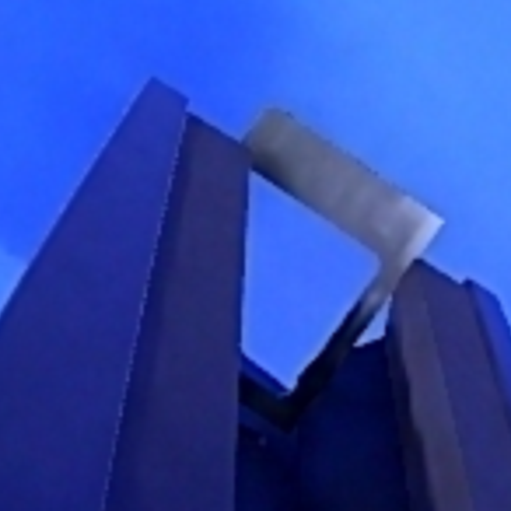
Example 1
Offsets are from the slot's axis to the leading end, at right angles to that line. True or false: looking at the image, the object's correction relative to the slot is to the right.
False
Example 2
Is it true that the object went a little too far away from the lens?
Yes
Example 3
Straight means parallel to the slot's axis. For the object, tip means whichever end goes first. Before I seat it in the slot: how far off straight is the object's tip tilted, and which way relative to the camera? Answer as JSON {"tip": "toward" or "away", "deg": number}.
{"tip": "toward", "deg": 3.0}
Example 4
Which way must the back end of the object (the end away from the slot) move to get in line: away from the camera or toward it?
Toward it
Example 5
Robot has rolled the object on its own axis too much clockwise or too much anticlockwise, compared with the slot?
clockwise
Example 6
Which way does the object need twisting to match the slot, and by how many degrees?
Counterclockwise, 18.4°
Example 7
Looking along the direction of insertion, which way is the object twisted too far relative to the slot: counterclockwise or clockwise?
clockwise
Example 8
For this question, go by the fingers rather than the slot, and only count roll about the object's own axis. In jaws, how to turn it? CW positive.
-18.6°
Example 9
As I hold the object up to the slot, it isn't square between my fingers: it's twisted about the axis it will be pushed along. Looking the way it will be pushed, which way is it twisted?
Clockwise
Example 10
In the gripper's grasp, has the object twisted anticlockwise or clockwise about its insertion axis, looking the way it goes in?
Clockwise
